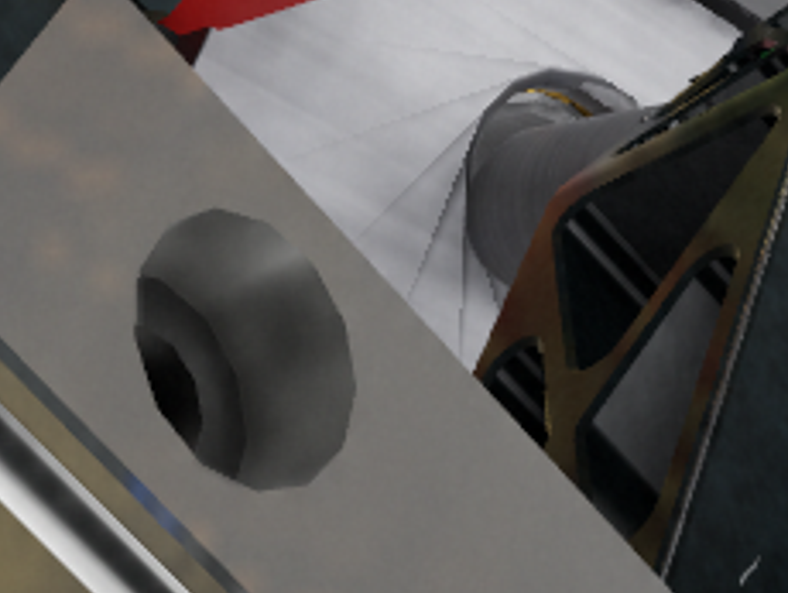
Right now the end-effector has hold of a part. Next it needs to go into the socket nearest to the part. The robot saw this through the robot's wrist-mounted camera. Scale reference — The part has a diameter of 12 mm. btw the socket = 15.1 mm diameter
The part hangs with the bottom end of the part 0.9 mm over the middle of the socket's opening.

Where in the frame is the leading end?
(524, 216)
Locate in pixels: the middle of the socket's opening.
(568, 187)
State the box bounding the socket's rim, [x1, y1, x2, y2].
[473, 76, 659, 301]
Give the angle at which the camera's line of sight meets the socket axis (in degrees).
34°
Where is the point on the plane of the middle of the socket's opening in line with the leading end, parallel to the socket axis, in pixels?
(517, 217)
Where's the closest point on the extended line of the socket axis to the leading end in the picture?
(575, 186)
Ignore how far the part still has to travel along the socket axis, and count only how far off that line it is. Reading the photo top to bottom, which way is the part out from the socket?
Toward the bottom
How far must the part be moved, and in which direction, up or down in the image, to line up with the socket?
1.5 mm up
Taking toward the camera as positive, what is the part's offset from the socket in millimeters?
4.7 mm
